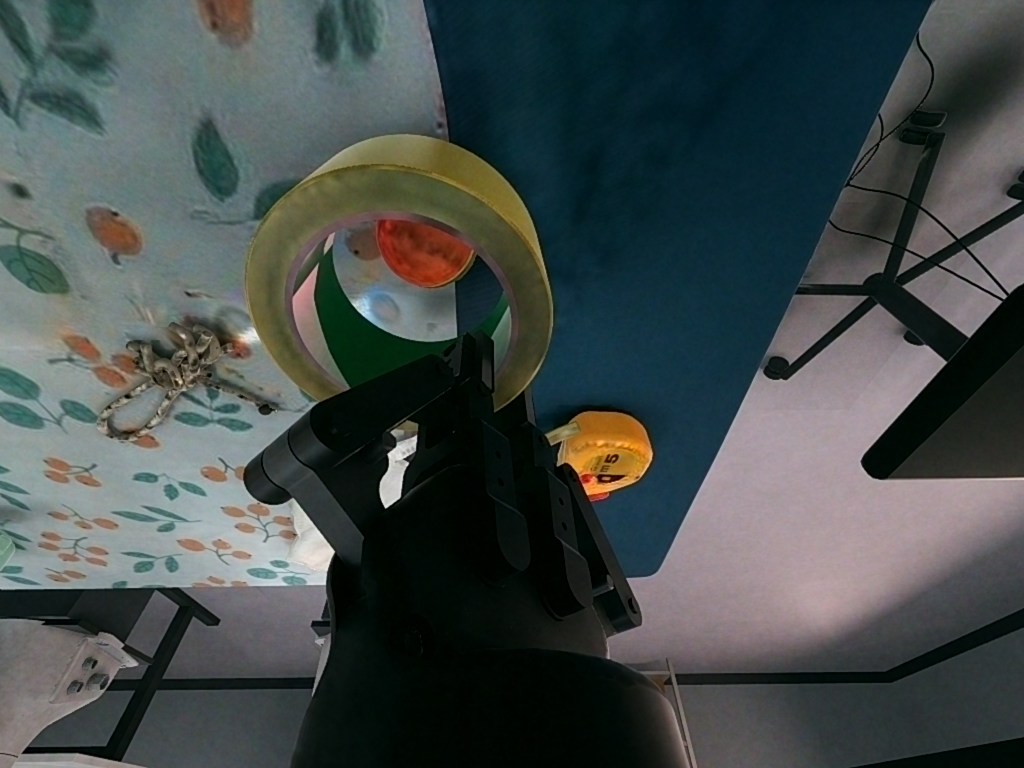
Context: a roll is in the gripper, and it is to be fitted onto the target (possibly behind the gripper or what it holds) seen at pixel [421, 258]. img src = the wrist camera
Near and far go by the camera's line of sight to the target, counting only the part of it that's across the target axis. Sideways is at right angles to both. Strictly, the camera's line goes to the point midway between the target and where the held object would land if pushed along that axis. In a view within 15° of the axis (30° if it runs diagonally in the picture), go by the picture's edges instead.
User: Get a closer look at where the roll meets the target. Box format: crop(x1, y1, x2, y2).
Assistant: crop(240, 40, 580, 380)
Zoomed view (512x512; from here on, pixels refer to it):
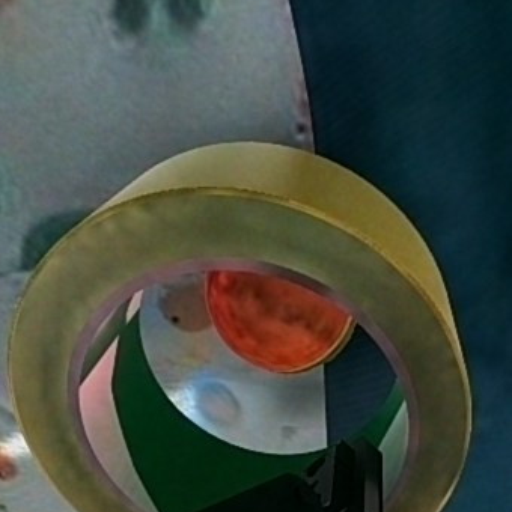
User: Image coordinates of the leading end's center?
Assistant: [273, 346]
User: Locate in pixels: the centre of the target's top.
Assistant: [272, 329]
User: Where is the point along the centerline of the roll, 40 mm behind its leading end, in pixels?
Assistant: [253, 416]
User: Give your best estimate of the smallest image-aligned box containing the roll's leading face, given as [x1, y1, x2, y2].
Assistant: [82, 142, 451, 490]
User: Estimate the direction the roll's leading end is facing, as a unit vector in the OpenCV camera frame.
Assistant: [-0.04, -0.63, 0.78]
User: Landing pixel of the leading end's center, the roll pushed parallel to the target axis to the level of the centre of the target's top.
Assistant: [276, 336]
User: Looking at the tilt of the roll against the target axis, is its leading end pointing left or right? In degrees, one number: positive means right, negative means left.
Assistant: 0
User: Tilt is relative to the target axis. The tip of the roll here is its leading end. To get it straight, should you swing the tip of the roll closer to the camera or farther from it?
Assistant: closer
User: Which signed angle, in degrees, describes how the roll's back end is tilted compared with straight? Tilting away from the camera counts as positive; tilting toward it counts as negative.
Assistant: -4°
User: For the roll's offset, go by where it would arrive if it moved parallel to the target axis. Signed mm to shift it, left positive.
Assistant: 1.6 mm
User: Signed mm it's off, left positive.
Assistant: -1.6 mm
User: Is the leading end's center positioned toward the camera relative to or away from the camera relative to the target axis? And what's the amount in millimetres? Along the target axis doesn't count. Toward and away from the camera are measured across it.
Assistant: away, 1.6 mm
